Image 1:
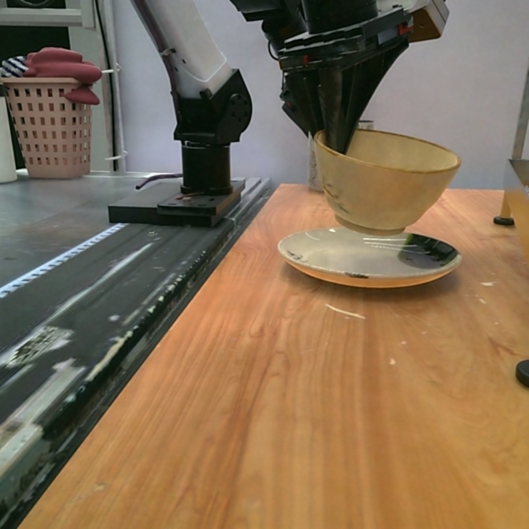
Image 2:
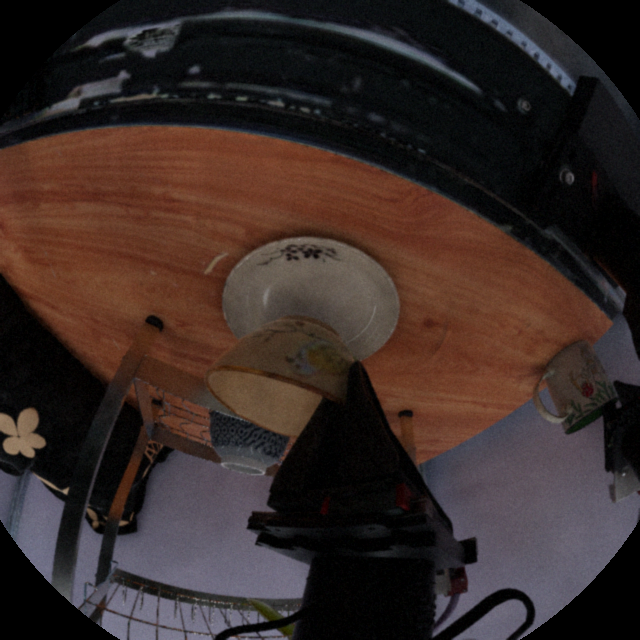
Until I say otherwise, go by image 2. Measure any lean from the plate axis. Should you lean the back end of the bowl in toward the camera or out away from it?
toward

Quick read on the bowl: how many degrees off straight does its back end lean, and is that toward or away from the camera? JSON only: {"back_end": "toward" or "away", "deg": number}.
{"back_end": "away", "deg": 5}

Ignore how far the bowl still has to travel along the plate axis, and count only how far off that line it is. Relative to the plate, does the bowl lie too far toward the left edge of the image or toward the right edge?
It lies too far toward the left edge.

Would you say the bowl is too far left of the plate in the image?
Yes

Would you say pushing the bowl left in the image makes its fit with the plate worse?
Yes

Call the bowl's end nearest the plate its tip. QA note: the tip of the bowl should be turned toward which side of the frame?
Left
